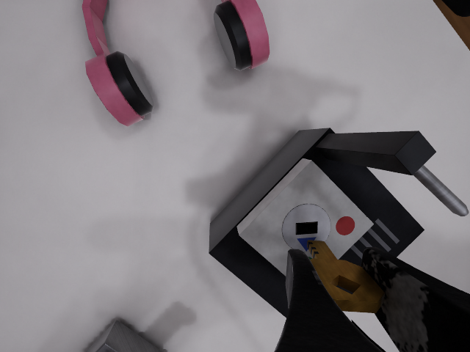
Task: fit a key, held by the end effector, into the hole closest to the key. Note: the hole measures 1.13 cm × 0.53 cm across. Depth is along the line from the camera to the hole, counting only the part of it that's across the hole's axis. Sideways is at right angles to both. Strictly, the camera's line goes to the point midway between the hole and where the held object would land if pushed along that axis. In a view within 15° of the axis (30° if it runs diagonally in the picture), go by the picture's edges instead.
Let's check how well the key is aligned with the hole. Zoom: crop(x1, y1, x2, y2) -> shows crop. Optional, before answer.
crop(270, 210, 370, 310)
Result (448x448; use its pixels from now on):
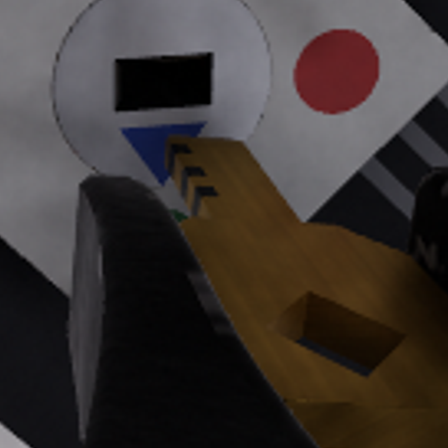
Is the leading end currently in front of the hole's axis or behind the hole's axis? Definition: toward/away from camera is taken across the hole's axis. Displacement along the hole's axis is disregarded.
behind
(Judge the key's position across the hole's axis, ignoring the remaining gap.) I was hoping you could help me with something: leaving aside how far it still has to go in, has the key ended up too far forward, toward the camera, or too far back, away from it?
back
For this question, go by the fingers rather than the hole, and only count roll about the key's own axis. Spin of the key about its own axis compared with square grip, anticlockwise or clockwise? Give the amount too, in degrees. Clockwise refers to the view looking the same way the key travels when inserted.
clockwise, 2 degrees
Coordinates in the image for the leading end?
x=197, y=143
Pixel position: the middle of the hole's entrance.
x=163, y=82
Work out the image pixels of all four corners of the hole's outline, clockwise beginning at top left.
x=118, y=63, x=208, y=57, x=207, y=100, x=118, y=107
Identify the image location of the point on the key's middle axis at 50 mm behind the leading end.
x=360, y=399
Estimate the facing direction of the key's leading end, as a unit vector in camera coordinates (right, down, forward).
[0.04, -0.18, 0.98]
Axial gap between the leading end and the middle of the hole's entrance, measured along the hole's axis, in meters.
0.0016 m
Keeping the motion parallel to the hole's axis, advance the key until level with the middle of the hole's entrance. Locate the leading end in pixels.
x=192, y=137
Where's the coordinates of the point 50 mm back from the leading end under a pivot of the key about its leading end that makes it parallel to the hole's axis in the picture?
x=433, y=385
